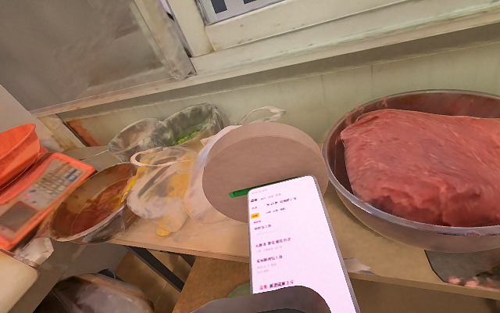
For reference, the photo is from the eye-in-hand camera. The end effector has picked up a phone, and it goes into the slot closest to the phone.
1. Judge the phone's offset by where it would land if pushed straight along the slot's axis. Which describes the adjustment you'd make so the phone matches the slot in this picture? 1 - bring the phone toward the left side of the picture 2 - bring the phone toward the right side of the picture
1

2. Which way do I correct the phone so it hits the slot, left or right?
left

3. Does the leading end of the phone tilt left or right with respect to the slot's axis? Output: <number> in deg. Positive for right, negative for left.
-1

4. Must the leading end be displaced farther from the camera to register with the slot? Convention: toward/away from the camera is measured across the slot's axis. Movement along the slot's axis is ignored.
Yes

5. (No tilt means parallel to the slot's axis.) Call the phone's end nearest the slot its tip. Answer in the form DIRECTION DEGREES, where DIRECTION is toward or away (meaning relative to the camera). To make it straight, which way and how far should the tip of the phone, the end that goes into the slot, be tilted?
away 2

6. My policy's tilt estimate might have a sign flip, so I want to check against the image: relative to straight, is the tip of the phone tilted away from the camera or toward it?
The tip is tilted toward the camera.
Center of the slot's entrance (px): (265, 187)
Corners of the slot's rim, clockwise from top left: (231, 192), (297, 176), (299, 182), (234, 197)
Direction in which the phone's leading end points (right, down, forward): [-0.04, -0.65, 0.76]
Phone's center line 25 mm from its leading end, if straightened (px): (282, 200)
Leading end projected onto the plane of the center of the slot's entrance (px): (279, 179)
